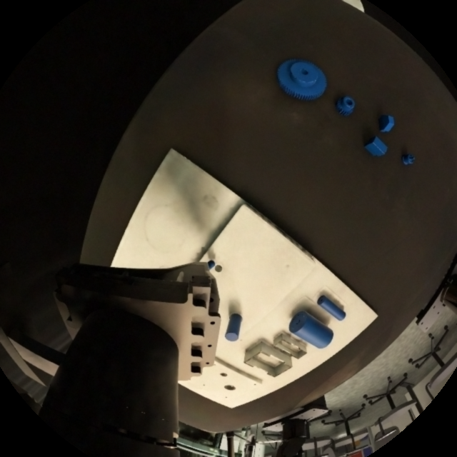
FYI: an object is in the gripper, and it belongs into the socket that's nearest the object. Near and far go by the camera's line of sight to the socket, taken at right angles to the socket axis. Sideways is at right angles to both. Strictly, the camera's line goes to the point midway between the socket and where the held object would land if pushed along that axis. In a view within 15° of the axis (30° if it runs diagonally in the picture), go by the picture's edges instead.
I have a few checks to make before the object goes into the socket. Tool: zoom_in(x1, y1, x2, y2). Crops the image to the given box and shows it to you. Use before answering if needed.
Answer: zoom_in(160, 220, 260, 320)
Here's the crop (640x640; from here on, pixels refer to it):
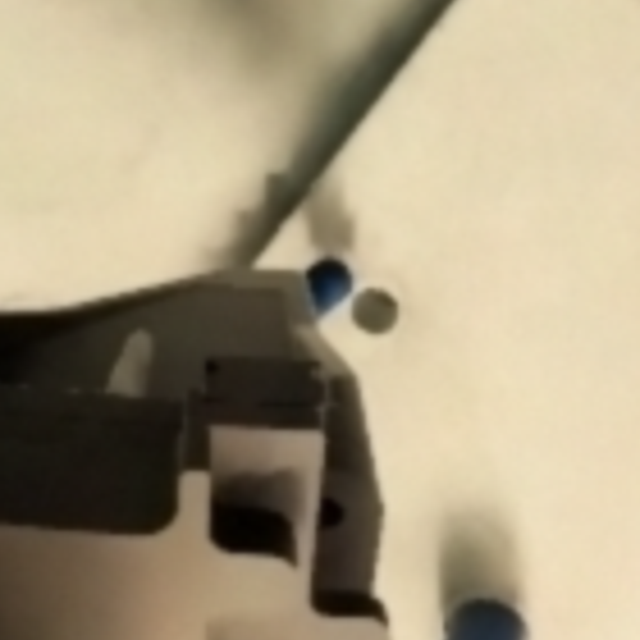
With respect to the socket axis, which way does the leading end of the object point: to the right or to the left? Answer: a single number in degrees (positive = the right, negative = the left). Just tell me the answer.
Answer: 8
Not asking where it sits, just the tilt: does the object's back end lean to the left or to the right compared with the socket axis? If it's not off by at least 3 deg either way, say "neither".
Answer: left
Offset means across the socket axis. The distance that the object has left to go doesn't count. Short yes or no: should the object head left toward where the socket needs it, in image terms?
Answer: No
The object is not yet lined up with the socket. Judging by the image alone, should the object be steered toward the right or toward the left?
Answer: Toward the right
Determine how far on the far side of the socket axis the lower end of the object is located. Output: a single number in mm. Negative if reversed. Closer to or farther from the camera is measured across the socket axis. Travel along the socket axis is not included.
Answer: -4.6
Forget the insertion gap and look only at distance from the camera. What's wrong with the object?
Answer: Too close to the camera.
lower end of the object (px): (332, 278)
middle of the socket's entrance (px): (374, 311)
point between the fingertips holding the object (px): (260, 317)
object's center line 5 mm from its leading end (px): (320, 288)
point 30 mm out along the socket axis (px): (333, 385)
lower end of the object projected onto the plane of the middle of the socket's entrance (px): (341, 265)
